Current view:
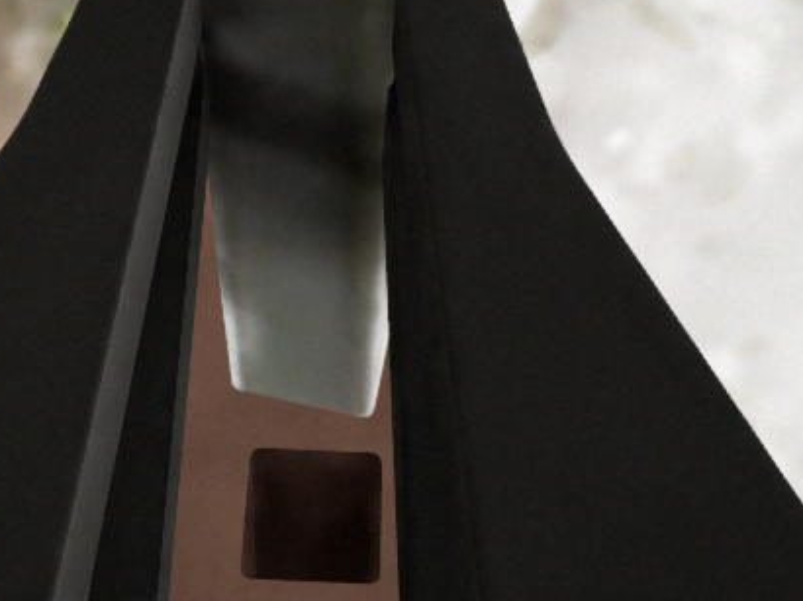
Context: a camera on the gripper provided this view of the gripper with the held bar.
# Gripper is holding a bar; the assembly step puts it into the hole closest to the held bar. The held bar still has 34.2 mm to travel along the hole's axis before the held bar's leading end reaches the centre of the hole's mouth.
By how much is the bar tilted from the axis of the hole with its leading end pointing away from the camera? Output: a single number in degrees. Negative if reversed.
9

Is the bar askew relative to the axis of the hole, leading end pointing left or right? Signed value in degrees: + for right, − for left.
1

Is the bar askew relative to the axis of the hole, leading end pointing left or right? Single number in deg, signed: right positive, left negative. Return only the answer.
1

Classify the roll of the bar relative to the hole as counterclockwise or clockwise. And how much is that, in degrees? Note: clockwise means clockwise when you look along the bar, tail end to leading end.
clockwise, 10 deg

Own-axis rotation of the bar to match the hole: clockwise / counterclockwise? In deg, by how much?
counterclockwise, 10 deg

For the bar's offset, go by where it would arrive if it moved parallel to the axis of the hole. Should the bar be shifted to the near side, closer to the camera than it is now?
Yes

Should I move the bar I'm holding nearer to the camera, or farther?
I should move it nearer.

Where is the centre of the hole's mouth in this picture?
[312, 514]

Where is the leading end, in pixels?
[317, 339]

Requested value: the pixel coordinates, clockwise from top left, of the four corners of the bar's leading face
[265, 259], [401, 288], [371, 423], [229, 392]

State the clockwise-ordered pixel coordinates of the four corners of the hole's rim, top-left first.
[249, 447], [382, 453], [379, 584], [239, 578]

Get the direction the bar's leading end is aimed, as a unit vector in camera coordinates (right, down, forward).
[0.00, 0.53, 0.85]

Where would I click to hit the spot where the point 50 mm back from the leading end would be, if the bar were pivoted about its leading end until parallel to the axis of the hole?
[323, 25]

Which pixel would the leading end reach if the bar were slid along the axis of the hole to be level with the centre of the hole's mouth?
[313, 490]
